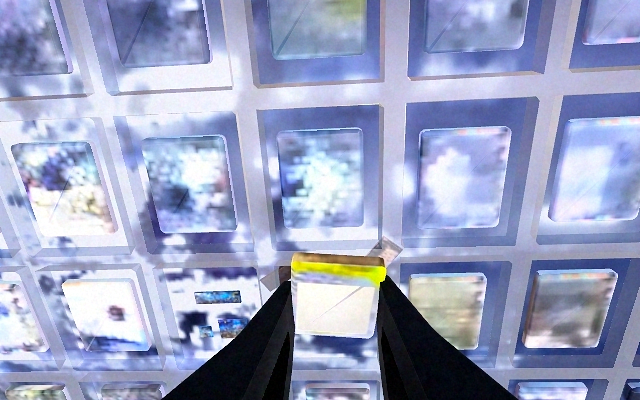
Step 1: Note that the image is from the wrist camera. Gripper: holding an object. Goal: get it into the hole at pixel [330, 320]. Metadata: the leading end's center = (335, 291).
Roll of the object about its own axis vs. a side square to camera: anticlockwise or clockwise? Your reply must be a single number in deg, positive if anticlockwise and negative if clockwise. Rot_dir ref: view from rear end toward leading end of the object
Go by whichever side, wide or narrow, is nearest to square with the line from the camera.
-3
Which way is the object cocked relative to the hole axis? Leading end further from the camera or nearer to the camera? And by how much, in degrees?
Nearer, 13°
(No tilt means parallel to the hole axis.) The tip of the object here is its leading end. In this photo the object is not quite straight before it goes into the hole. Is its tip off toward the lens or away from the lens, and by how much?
Toward the lens, 13°
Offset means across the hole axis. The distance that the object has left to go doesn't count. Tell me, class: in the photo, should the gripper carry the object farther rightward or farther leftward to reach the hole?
It should carry it farther leftward.
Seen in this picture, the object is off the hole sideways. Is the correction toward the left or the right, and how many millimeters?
Toward the left, 1.6 mm
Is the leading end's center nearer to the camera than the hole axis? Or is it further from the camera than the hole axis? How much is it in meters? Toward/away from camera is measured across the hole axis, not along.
Nearer, 0.0211 m
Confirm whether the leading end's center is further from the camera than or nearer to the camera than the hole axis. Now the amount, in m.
Nearer, 0.0211 m
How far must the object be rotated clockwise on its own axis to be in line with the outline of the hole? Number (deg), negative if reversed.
-6
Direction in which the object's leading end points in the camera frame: [0.04, -0.57, 0.82]
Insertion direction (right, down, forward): [0.04, -0.37, 0.93]
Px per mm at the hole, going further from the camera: 2.2
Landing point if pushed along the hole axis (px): (335, 270)
